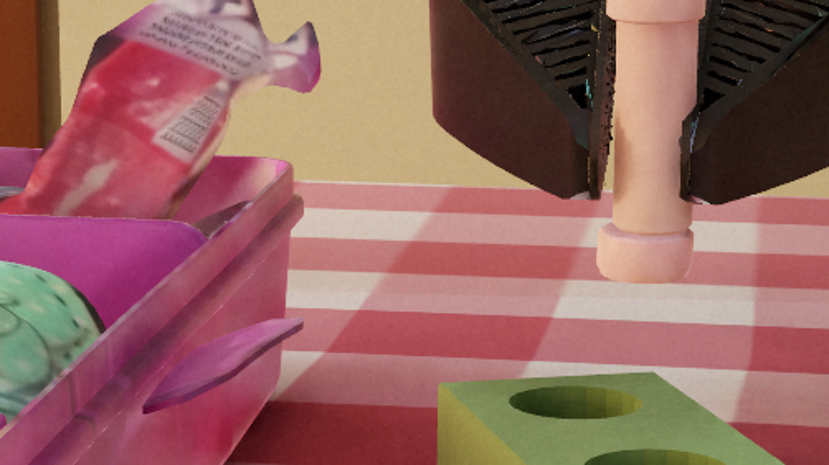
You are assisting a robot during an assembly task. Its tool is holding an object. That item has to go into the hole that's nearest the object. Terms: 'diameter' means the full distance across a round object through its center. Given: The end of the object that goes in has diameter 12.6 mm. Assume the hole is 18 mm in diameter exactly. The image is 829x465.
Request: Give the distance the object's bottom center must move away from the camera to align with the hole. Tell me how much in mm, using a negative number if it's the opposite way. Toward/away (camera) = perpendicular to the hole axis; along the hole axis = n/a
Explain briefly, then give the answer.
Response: Bottom at (643, 273), hole at (575, 402)
Gap along the axis ≈ 19.0 mm
Pushed straight in, it lands at (639, 412)
Its miss has a component of 8.2 px nearer to the camera
Scale that way ≈ 1.88 px/mm
Offset = 8.2 / 1.88 = 4.4 mm
Answer: 4.4
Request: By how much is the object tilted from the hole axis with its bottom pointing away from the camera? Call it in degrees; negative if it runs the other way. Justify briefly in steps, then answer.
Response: Bottom at (643, 273)
30 mm back along its center line: (652, 47)
If it were straight, that would be at (651, 45)
The difference has a component of 1.5 px nearer to the camera
At about 0.87 px/mm, that's 1.5 / 0.87 = 1.7 mm
Its tail end leans asin(1.7 / 30) = 3° that way, so its bottom points further from the camera
Answer: 3
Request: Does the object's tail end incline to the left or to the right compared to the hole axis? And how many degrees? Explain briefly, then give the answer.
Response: Bottom at (643, 273)
30 mm back along its center line: (652, 47)
If it were straight, that would be at (651, 45)
The difference has a component of 0.7 px to the right
At about 7.83 px/mm, that's 0.7 / 7.83 = 0.1 mm
Its tail end leans asin(0.1 / 30) = 0° that way
Answer: 0°
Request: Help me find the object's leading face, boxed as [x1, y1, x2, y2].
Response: [596, 261, 691, 285]
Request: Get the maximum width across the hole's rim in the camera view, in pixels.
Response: 134 px
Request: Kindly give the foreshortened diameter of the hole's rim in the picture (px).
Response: 33 px
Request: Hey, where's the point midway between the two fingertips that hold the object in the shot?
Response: (638, 172)
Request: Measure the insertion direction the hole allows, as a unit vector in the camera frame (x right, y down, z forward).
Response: [0.00, 0.97, 0.23]
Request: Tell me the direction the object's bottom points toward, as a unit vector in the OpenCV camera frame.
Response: [0.00, 0.96, 0.29]
